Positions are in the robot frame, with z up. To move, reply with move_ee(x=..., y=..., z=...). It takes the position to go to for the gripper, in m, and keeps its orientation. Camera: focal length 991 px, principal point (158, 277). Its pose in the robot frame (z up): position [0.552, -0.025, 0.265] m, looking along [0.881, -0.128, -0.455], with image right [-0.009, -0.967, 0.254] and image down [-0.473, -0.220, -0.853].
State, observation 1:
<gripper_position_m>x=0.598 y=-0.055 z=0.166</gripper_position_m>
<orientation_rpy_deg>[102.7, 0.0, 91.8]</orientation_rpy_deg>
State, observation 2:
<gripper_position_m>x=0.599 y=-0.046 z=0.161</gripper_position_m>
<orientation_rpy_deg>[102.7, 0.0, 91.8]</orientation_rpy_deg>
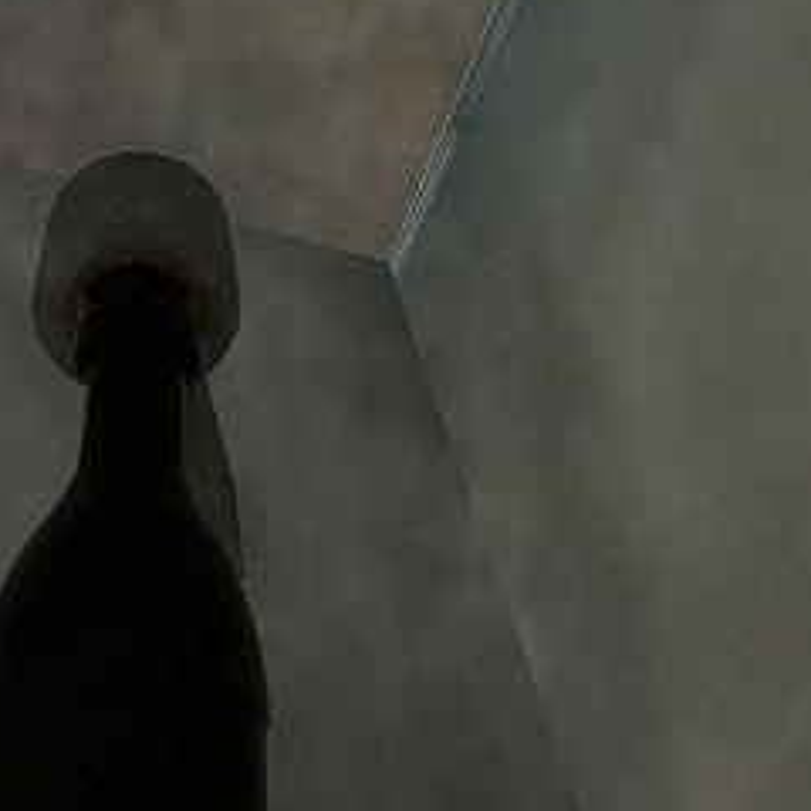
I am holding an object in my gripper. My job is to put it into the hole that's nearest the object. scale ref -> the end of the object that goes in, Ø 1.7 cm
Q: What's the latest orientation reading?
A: [102.7, 0.0, 91.8]

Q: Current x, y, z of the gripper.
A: x=0.599 y=-0.046 z=0.161

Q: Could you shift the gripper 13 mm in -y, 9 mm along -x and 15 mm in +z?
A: move_ee(x=0.590, y=-0.059, z=0.176)

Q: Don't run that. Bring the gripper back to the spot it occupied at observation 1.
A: move_ee(x=0.598, y=-0.055, z=0.166)

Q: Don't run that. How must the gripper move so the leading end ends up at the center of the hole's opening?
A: move_ee(x=0.615, y=-0.047, z=0.155)
